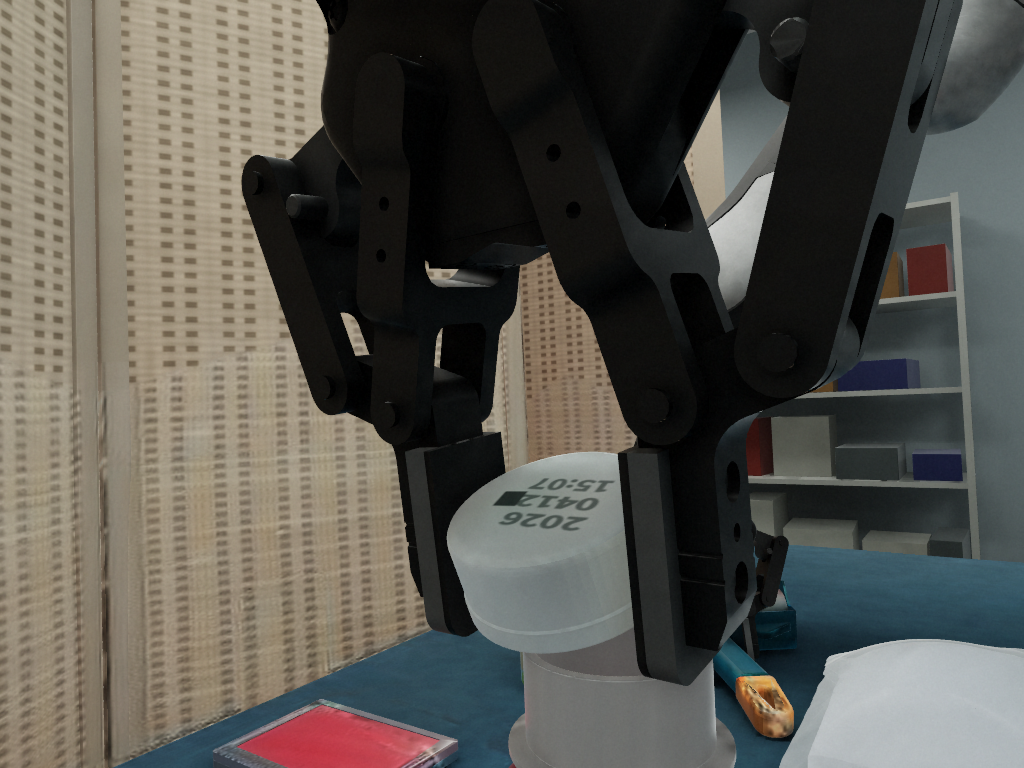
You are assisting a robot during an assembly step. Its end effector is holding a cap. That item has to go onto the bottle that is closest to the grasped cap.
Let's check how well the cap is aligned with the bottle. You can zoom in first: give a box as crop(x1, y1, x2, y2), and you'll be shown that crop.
crop(400, 308, 860, 768)
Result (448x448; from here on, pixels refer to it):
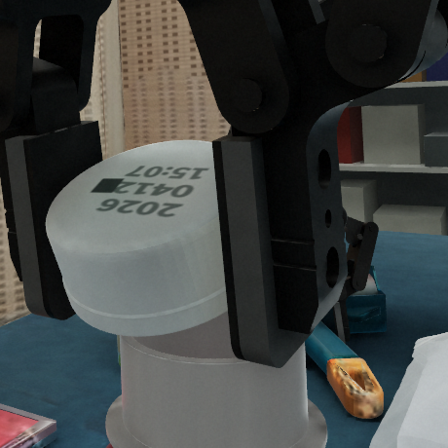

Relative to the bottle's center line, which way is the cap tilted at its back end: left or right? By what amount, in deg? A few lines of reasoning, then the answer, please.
Lower end at (167, 263)
10 mm back along its center line: (154, 219)
If it were straight, that would be at (165, 211)
The difference has a component of 11.1 px left
At about 5.23 px/mm, that's 11.1 / 5.23 = 2.1 mm
Its back end leans asin(2.1 / 10) = 12° that way, so its lower end points right
Answer: Left, 12°

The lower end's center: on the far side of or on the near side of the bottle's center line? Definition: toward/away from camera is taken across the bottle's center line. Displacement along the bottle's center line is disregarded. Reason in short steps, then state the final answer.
Lower end at (167, 263), bottle at (210, 326)
Gap along the axis ≈ 10.9 mm
Pushed straight on, it lands at (170, 319)
Its miss has a component of 6.9 px to the far side
Scale that way ≈ 1.78 px/mm
Offset = 6.9 / 1.78 = 3.9 mm
Answer: Far side

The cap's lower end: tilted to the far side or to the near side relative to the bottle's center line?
Far side
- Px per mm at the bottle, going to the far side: 1.9
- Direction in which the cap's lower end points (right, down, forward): [0.29, 0.91, 0.30]
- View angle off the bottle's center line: 71°
